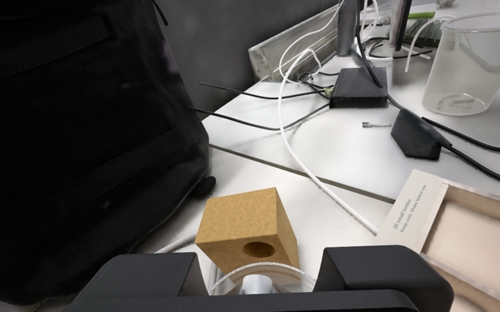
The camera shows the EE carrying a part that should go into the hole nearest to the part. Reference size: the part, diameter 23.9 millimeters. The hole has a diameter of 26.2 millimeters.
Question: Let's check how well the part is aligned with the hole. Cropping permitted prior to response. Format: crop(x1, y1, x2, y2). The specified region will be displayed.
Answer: crop(210, 210, 310, 310)
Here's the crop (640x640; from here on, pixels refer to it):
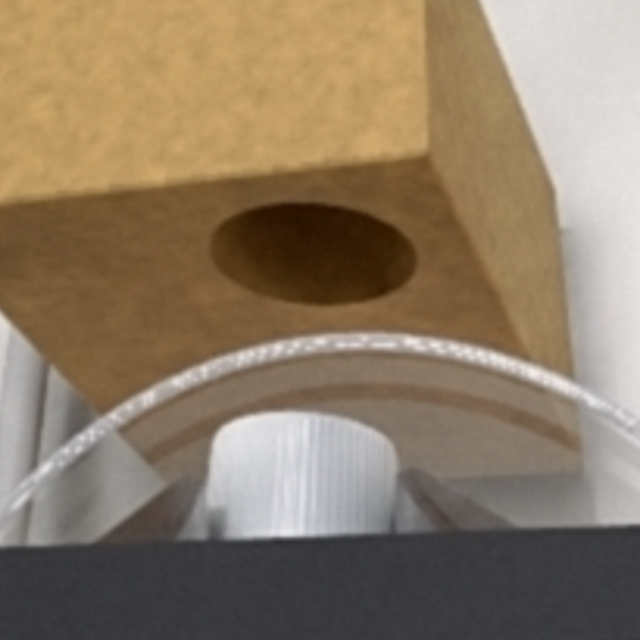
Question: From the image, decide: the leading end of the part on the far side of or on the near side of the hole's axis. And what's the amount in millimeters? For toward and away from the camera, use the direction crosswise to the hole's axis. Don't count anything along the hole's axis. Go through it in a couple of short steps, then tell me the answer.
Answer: Leading end at (304, 445), hole at (312, 256)
Gap along the axis ≈ 20.9 mm
Pushed straight in, it lands at (313, 263)
Its miss has a component of 6.9 px to the far side
Scale that way ≈ 3.87 px/mm
Offset = 6.9 / 3.87 = 1.8 mm
=> 1.8 mm to the far side
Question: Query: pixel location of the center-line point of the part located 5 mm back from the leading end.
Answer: (302, 495)
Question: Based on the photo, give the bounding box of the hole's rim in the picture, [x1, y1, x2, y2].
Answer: [209, 202, 417, 305]
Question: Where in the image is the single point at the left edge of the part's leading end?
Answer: (212, 438)
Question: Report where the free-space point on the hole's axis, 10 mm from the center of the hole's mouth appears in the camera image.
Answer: (308, 339)
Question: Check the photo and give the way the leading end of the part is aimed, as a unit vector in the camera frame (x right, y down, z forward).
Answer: [0.07, -0.63, 0.77]
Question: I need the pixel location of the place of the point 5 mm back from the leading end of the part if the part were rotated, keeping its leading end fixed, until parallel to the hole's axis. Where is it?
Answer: (302, 495)
